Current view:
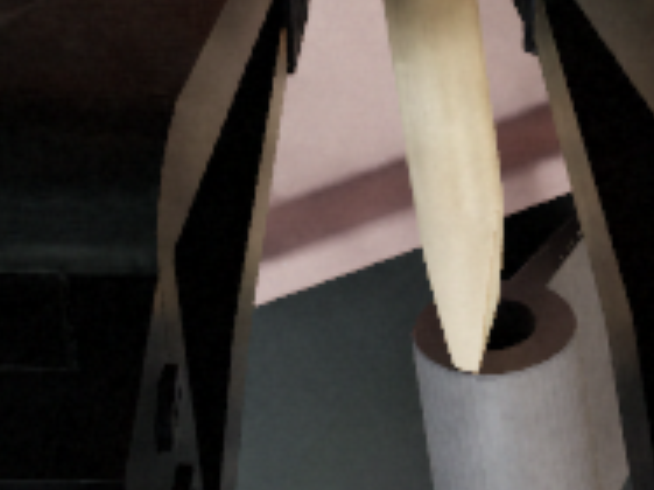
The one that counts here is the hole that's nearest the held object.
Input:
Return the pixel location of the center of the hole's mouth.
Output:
[493, 324]
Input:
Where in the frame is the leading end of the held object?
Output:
[477, 334]
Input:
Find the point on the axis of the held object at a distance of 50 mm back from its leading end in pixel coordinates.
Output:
[437, 51]
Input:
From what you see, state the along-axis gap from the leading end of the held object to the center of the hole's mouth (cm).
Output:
0.37 cm
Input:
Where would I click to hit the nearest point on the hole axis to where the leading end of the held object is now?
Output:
[490, 300]
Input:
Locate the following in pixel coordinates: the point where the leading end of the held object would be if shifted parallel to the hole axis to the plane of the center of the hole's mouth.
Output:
[480, 359]
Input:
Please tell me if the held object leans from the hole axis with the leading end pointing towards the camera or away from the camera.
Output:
Away
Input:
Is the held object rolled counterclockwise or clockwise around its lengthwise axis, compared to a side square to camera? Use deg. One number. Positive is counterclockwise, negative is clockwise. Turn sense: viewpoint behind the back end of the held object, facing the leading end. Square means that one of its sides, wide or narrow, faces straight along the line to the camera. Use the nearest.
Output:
-20.9
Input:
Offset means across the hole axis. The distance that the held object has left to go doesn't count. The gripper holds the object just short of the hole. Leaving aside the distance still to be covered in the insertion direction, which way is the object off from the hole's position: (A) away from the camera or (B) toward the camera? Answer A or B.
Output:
B
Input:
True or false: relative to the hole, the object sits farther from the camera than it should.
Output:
False
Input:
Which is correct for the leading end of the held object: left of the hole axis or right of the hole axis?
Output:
Left
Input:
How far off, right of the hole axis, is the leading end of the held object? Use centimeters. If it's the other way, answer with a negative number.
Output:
-0.27
